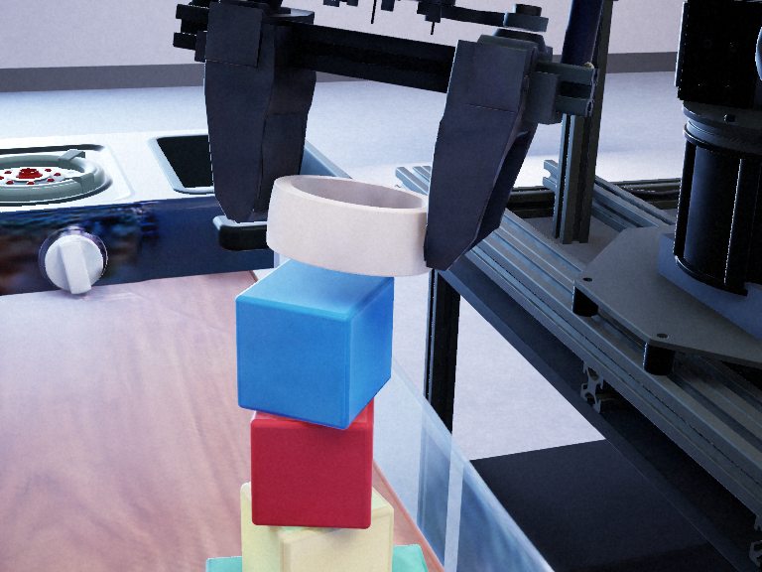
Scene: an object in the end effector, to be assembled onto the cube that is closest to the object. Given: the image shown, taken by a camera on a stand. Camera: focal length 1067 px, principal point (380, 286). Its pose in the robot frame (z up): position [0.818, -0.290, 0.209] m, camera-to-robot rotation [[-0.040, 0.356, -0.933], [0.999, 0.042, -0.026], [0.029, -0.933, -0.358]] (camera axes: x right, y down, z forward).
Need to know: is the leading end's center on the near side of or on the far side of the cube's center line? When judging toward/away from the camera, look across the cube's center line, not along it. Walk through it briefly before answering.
Leading end at (350, 254), cube at (317, 283)
Gap along the axis ≈ 6.7 mm
Pushed straight on, it lands at (349, 280)
Its miss has a component of 3.6 px to the far side
Scale that way ≈ 1.49 px/mm
Offset = 3.6 / 1.49 = 2.4 mm
Answer: Far side
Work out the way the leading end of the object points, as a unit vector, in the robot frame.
[0.14, -0.12, -0.98]
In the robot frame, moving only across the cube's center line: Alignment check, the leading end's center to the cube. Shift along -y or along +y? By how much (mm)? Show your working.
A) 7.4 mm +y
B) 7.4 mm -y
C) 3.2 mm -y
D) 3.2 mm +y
Move right ≈ -7.6 mm, along [-0.08, 1.00, 0.00]
Move to the far side ≈ -2.4 mm, along [-1.00, -0.08, 0.00]
y: -7.6 × 1.0 + -2.4 × -0.08 = -7.4 mm
Answer: B
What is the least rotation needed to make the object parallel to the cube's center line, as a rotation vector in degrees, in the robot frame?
[7, 8, 0]
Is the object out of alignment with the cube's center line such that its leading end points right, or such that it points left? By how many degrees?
7 degrees left
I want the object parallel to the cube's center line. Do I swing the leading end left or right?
Right
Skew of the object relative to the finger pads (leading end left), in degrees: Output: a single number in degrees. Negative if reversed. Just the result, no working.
0
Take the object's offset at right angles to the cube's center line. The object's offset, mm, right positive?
7.6 mm
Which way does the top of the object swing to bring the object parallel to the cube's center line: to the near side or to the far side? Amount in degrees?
7 degrees to the near side
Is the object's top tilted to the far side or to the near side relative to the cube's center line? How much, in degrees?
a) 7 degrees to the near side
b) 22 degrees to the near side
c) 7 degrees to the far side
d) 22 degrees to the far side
c
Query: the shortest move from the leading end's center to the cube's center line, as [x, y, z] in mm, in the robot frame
[3.0, -7.4, 0.0]
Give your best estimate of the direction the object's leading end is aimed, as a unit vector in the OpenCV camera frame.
[-0.15, 0.96, 0.23]
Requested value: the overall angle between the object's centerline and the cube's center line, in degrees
10
